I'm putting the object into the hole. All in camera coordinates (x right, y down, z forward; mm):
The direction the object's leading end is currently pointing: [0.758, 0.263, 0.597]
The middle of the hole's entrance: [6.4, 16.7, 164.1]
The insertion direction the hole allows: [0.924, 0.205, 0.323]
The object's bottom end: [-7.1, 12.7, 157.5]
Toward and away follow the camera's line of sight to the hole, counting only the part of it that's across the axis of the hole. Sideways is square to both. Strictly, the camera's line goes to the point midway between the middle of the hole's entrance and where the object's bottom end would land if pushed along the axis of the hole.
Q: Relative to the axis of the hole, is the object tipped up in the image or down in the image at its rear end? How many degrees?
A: up, 4°

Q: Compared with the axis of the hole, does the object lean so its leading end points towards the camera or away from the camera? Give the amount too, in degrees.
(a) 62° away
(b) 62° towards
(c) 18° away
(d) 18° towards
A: c

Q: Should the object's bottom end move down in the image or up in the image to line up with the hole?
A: down

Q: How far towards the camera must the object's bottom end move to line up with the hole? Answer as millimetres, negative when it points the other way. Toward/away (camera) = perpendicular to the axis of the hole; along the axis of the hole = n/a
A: -1.8
